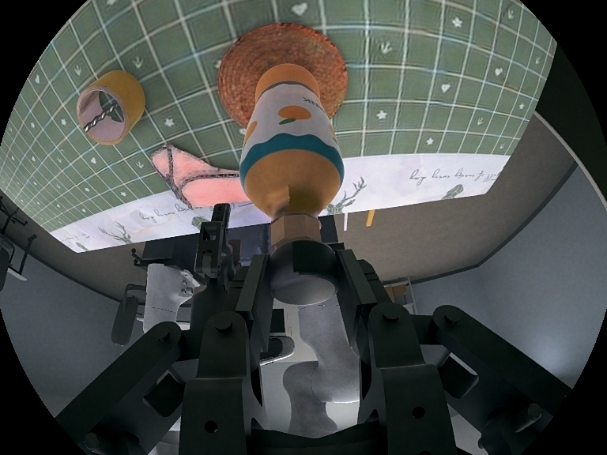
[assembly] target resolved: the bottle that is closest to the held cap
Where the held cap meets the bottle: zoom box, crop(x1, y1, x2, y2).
crop(240, 190, 360, 310)
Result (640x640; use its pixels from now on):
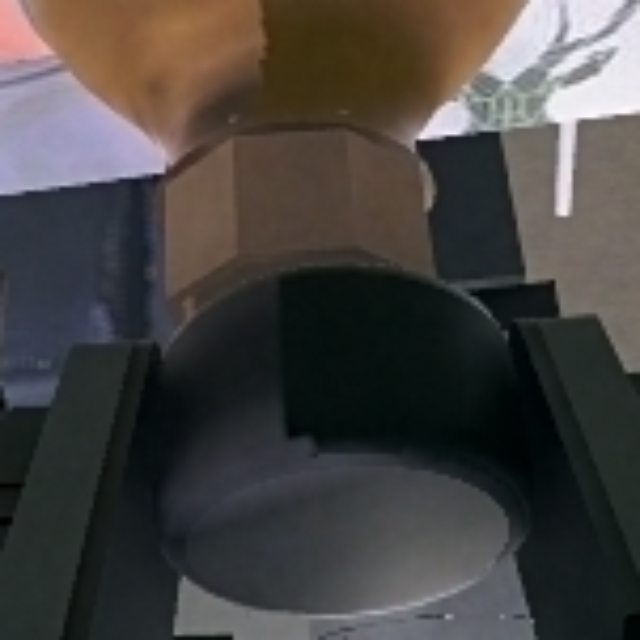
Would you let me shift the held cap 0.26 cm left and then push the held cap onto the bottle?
No. Tilt the held cap's rear end 13 deg to the far side, pivoting on its leading end. Then make that move, and guide it straight on.
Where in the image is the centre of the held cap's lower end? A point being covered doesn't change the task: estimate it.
(334, 366)
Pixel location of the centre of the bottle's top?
(301, 317)
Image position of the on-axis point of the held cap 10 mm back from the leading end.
(341, 465)
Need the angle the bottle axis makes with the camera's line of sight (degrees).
64
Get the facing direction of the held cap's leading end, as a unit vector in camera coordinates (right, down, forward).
[-0.06, -0.71, 0.70]
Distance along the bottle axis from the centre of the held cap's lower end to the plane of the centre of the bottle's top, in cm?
0.49 cm
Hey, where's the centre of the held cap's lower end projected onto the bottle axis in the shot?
(304, 369)
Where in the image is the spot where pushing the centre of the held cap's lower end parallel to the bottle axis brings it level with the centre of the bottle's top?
(330, 314)
